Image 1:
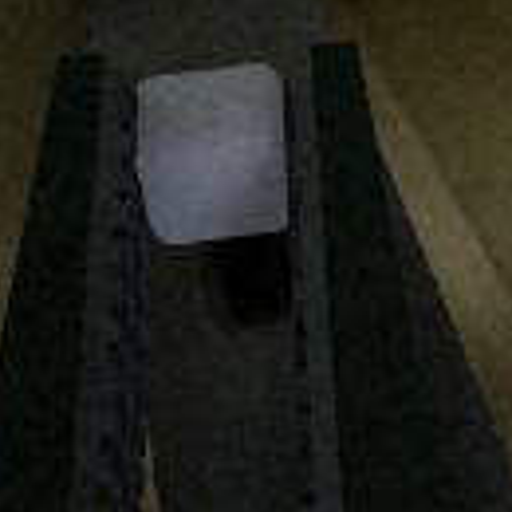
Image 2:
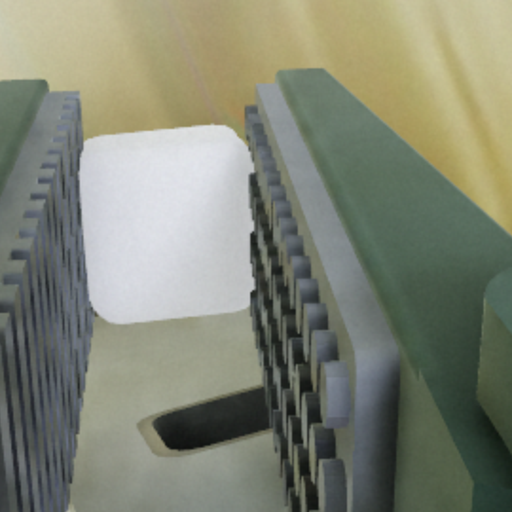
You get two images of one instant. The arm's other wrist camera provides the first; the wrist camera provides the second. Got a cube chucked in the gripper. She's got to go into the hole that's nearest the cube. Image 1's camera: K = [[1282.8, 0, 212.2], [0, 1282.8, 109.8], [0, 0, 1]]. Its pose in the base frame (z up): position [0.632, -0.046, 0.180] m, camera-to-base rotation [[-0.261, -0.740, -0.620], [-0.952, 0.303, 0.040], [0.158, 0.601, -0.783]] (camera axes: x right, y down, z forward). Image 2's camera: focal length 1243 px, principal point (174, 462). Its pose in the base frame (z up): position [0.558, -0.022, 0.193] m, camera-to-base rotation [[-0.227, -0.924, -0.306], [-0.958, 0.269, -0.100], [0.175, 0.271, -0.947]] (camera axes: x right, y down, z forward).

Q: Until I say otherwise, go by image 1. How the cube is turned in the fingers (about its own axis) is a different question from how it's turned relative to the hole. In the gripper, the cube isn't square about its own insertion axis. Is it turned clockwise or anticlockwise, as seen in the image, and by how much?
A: anticlockwise, 6°
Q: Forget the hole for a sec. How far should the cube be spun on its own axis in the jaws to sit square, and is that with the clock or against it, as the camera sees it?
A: 6 degrees with the clock
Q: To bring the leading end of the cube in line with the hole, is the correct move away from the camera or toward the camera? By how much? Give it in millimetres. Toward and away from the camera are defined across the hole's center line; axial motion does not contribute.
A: Away, 1 mm
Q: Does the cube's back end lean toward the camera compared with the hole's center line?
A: Yes
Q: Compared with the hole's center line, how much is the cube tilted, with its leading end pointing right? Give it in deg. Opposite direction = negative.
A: -7
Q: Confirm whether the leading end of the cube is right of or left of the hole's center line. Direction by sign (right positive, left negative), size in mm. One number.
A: -5
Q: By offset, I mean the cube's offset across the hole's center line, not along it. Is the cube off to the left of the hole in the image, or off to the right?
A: It's off to the left.
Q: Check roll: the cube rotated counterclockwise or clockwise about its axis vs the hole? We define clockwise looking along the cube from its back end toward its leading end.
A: Clockwise
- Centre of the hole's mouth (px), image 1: (288, 259)
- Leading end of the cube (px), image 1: (223, 203)
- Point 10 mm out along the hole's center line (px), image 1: (269, 200)
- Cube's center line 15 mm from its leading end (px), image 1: (207, 110)
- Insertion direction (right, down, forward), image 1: [0.26, 0.74, 0.62]
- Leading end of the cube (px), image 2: (173, 305)
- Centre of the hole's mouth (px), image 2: (246, 412)
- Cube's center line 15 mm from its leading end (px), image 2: (160, 149)
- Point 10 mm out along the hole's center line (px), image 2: (225, 317)
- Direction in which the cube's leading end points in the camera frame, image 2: [0.08, 0.91, 0.41]
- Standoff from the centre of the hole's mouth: 13 mm
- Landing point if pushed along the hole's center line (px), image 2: (202, 427)
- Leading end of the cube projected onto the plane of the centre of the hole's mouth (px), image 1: (250, 277)
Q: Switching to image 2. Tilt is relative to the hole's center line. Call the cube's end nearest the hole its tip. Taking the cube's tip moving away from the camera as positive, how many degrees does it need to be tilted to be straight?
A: -6°
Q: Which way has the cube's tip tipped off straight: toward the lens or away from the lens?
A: Away from the lens, by 6°.
